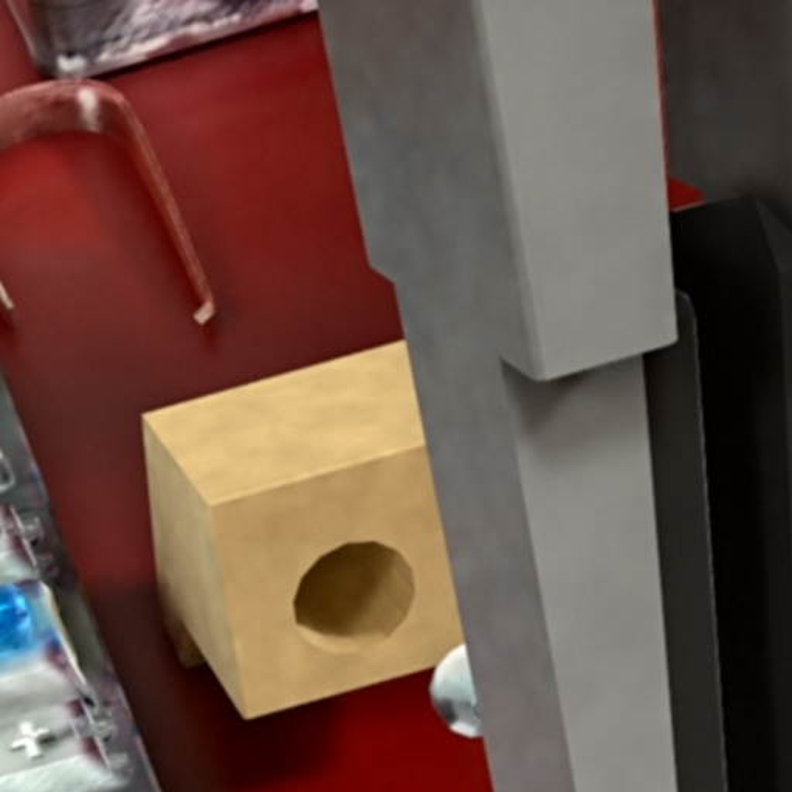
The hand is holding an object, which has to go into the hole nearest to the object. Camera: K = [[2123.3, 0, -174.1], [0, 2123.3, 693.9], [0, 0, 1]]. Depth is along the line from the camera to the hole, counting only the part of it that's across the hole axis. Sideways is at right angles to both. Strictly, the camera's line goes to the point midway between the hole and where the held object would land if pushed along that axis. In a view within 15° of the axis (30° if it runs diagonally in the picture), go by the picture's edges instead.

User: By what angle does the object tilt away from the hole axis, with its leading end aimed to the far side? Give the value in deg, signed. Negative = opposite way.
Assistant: 2
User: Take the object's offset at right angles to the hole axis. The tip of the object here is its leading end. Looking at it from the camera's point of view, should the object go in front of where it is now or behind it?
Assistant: behind
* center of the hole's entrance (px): (354, 597)
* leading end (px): (474, 681)
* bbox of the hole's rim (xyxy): [293, 541, 414, 652]
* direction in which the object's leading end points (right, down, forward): [-0.11, -0.43, 0.90]
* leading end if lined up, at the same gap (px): (498, 776)
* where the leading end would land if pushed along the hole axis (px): (330, 512)
